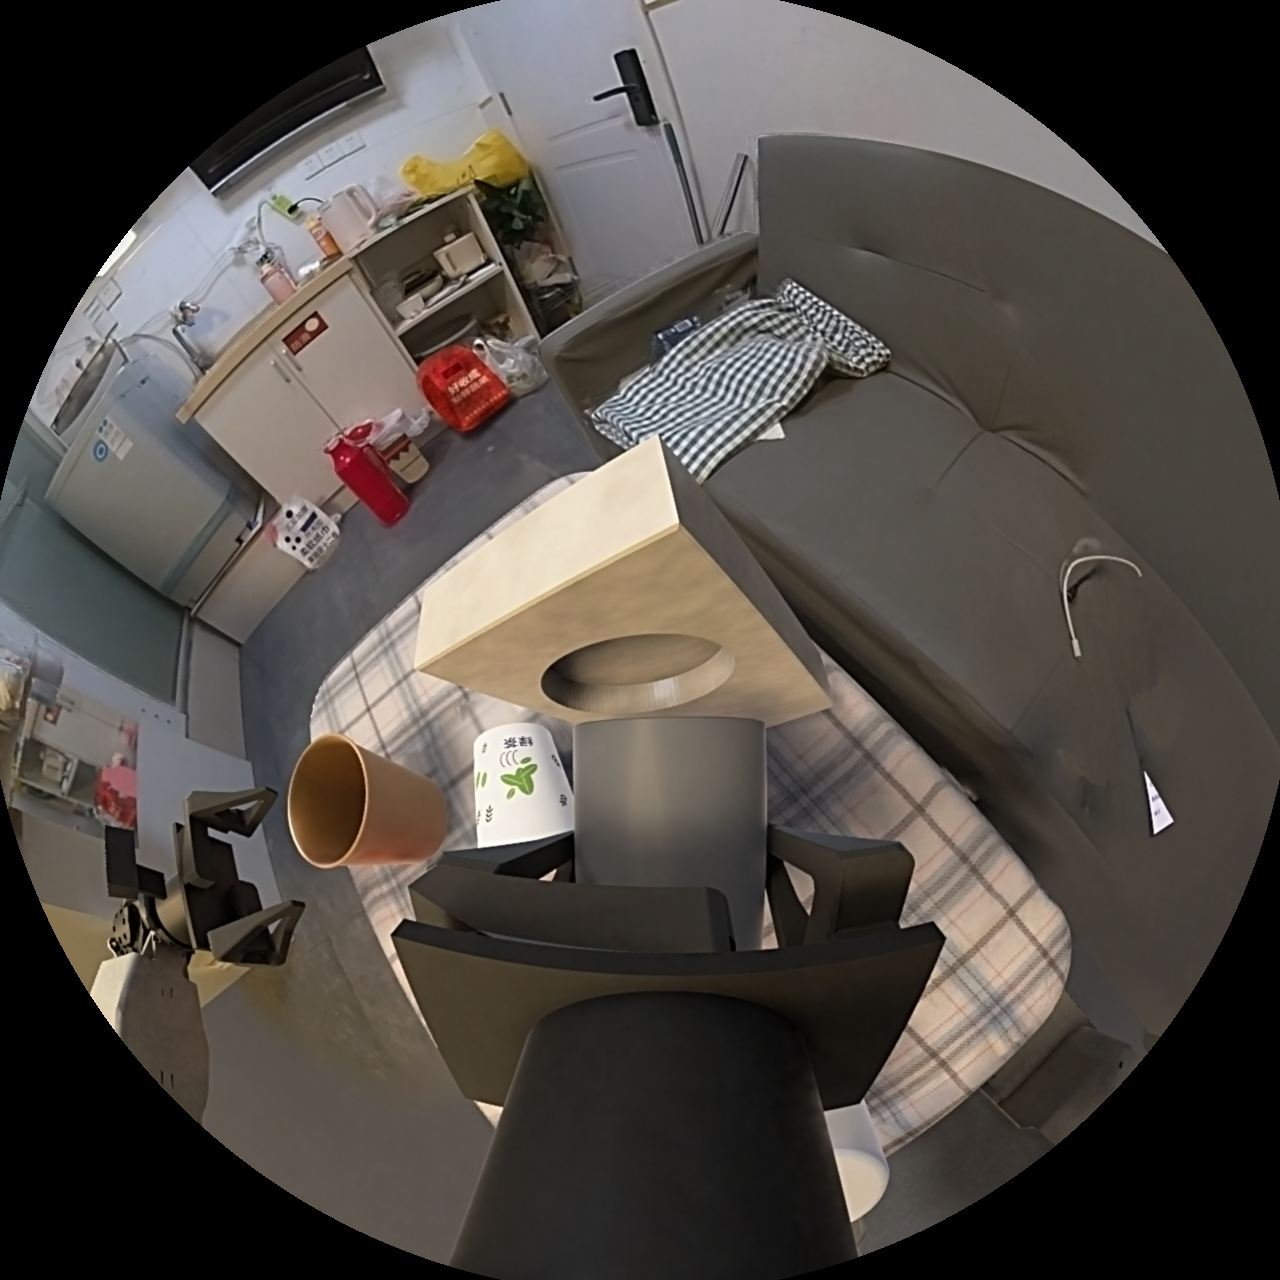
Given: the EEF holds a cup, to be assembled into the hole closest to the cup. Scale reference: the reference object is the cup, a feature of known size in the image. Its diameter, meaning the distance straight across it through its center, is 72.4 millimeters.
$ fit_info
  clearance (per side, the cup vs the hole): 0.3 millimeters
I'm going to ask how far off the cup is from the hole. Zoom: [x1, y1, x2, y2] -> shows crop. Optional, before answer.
[400, 520, 860, 980]
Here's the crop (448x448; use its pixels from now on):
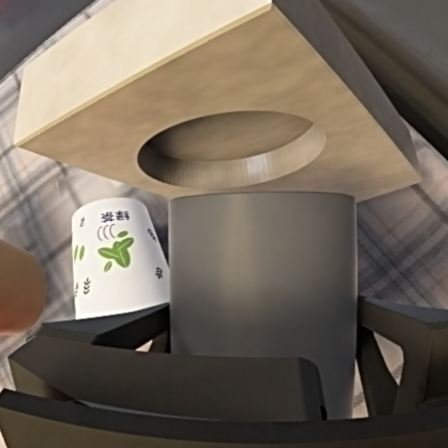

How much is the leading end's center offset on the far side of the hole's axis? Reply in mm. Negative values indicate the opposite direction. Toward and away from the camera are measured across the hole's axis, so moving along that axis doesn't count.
8.8

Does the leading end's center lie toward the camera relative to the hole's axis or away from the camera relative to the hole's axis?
Away

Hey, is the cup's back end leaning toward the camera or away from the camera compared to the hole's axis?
Away

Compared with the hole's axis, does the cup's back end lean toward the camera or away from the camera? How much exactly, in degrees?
11 deg away

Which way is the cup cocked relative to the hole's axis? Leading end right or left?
Right

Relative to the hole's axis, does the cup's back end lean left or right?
Left

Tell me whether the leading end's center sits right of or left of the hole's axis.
Right

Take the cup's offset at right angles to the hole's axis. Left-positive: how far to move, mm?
9.2 mm

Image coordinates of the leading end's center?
(262, 202)

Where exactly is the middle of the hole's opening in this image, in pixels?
(232, 157)

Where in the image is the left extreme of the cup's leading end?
(170, 202)

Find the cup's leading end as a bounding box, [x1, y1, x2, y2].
[169, 191, 355, 209]

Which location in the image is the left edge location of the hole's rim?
(140, 168)

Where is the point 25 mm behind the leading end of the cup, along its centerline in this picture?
(263, 266)

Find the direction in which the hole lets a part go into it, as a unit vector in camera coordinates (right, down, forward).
[-0.11, -0.88, 0.47]

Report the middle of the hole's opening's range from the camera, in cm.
17.0 cm

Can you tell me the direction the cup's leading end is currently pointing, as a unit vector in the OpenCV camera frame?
[-0.01, -0.96, 0.29]

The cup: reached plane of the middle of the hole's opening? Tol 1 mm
No

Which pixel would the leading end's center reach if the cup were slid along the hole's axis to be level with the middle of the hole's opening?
(256, 162)

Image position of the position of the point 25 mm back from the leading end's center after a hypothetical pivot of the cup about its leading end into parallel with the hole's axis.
(271, 264)
